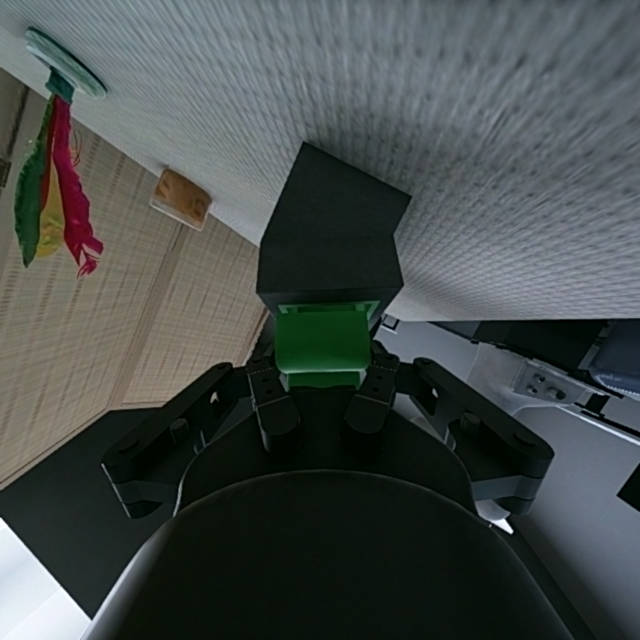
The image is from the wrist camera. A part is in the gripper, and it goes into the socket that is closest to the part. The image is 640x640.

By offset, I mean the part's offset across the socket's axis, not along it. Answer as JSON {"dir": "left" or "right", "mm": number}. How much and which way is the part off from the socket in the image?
{"dir": "left", "mm": 5.6}

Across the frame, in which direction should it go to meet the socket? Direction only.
right

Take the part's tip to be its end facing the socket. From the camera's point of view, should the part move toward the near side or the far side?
Toward the far side.

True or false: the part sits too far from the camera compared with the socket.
False

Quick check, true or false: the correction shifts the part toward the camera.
False
